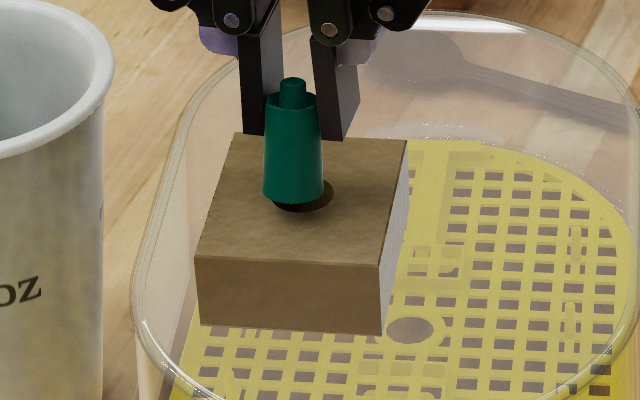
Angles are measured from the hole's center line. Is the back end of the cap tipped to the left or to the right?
right
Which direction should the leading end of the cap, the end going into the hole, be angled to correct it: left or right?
right
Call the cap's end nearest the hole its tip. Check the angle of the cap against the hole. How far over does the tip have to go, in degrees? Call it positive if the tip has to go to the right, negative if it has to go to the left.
+4°
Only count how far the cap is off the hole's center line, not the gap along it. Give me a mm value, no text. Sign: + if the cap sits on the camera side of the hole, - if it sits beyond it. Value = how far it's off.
8
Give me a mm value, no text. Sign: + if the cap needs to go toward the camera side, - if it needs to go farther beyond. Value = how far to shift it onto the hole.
-8
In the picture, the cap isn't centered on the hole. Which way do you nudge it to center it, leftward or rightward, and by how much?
Rightward, 3 mm
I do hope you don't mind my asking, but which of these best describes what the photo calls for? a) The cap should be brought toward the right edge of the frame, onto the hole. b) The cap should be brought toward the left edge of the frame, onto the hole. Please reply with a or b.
a
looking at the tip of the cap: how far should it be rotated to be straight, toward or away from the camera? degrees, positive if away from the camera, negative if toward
+11°
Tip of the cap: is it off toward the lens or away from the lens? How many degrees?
Toward the lens, 11°
